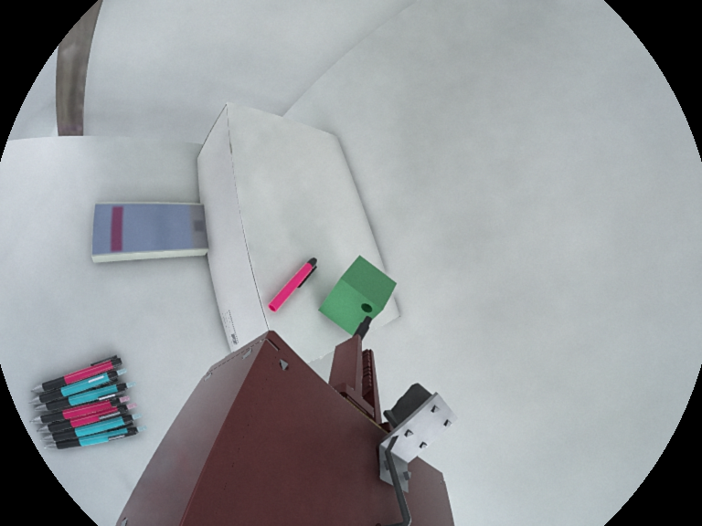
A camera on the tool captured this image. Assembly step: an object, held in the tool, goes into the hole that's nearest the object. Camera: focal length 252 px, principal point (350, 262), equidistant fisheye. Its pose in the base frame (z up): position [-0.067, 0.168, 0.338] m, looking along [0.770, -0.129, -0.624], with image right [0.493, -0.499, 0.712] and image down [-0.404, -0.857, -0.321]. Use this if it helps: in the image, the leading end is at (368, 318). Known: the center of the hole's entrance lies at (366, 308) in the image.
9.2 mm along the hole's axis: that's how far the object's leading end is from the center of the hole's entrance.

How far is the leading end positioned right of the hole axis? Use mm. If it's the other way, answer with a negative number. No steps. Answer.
+6.4
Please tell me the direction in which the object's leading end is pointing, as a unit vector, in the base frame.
[0.97, 0.20, 0.11]
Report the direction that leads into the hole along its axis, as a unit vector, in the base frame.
[0.99, 0.12, 0.00]
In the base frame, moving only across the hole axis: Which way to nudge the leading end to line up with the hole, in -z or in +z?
-z
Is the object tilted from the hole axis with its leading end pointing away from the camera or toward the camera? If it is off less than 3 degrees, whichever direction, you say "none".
toward
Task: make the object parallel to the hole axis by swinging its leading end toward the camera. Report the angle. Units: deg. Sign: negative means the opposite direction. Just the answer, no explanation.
-8
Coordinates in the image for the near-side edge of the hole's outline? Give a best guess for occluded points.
(368, 304)
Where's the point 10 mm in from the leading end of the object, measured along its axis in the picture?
(364, 326)
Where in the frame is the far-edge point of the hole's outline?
(364, 311)
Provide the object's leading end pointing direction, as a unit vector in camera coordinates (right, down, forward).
[0.46, -0.60, 0.66]
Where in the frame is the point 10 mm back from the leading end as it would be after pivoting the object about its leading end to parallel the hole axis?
(364, 326)
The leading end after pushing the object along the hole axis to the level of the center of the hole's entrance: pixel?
(372, 311)
